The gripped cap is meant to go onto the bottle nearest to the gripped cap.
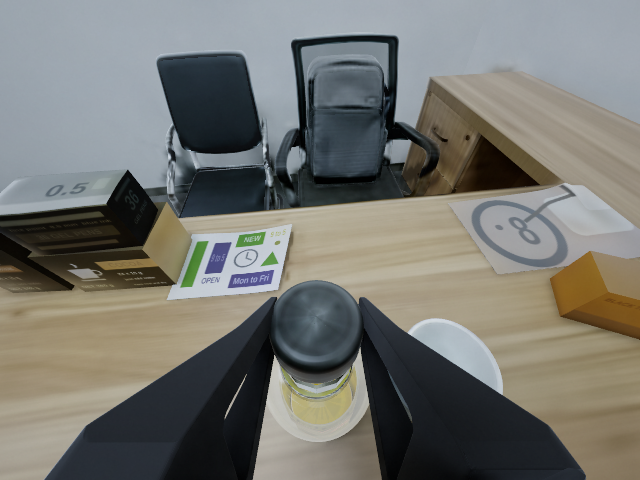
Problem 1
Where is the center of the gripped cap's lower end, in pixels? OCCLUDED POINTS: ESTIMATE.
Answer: (316, 334)
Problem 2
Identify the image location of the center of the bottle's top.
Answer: (316, 344)
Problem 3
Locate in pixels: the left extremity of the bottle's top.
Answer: (279, 348)
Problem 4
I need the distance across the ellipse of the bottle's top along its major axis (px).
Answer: 79 px
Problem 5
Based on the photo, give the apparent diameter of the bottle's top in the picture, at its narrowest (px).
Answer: 74 px
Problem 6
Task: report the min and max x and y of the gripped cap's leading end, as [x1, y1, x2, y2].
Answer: [272, 296, 360, 384]
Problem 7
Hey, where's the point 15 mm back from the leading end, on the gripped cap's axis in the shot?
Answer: (316, 319)
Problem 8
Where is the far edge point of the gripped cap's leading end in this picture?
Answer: (313, 296)
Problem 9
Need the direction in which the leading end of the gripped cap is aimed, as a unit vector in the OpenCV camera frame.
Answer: [0.00, 0.71, 0.71]
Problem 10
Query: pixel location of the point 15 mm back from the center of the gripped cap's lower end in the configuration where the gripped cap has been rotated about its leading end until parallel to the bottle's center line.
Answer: (315, 322)
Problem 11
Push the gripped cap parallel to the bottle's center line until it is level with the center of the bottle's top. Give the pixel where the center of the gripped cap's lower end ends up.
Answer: (316, 336)
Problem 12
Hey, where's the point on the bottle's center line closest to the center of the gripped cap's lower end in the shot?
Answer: (316, 342)
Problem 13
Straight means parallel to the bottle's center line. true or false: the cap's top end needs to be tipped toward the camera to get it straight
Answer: true
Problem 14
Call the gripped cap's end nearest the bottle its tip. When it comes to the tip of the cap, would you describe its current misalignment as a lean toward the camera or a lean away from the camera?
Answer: Toward
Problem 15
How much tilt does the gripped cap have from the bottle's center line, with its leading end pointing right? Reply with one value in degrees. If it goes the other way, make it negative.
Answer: -1.5
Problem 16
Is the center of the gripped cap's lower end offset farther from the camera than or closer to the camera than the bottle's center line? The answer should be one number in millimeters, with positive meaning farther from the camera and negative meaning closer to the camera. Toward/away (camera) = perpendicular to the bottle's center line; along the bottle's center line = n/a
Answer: 3.8
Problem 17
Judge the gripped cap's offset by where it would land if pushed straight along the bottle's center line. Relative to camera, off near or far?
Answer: Far
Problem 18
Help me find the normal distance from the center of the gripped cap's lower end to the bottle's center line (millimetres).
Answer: 3.8 mm
